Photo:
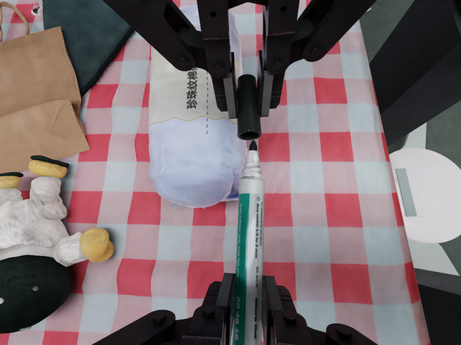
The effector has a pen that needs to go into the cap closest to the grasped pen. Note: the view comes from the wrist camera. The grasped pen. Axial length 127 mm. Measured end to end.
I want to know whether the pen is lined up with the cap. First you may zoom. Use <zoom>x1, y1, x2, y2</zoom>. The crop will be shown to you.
<zoom>210, 100, 310, 200</zoom>
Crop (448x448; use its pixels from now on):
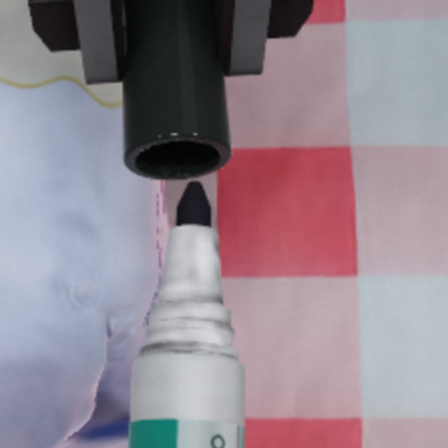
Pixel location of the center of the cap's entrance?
(177,159)
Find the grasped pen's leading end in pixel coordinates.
(194,182)
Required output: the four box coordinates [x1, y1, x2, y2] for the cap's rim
[135, 141, 220, 176]
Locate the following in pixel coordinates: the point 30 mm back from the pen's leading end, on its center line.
(188,387)
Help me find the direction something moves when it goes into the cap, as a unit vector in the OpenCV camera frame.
[-0.03, -0.96, 0.26]
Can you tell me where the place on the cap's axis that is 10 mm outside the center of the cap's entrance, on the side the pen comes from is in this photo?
(181,222)
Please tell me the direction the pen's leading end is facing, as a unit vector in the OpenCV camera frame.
[0.05, -0.97, 0.22]
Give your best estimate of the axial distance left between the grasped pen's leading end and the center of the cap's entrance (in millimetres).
6 mm
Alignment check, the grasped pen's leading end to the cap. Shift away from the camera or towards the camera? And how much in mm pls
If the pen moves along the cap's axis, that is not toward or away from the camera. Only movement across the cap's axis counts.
away, 4 mm
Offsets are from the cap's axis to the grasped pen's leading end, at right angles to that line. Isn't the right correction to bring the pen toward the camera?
No
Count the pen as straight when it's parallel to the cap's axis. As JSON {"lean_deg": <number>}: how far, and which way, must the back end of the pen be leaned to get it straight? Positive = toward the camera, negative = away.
{"lean_deg": 2.1}
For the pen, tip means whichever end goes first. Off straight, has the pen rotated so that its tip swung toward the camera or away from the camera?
Toward the camera
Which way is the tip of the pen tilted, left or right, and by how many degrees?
Right, 5.1 degrees
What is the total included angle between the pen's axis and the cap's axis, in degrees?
5.5°
